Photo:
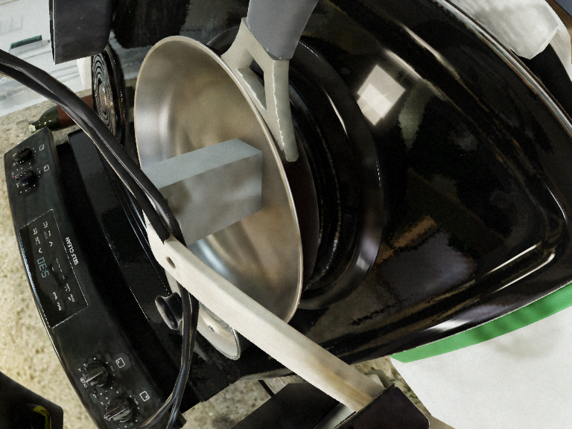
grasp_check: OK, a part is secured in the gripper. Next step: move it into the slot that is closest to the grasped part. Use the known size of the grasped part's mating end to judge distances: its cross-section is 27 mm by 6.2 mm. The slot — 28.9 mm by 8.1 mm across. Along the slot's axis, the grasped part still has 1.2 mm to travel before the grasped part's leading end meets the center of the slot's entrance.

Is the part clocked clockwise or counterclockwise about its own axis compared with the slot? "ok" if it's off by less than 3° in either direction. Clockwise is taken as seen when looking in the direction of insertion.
ok
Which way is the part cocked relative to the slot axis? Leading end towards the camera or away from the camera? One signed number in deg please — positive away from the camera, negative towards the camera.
-6.8
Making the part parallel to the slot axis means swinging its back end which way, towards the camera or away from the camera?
Towards
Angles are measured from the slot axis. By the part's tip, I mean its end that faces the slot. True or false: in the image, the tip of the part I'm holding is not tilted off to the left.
False
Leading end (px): (152, 237)
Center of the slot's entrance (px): (172, 219)
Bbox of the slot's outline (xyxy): [162, 194, 182, 242]
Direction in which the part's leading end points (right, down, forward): [-0.79, -0.45, 0.41]
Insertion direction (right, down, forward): [-0.70, -0.46, 0.55]
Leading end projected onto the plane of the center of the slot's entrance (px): (151, 236)
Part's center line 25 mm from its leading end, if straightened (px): (173, 264)
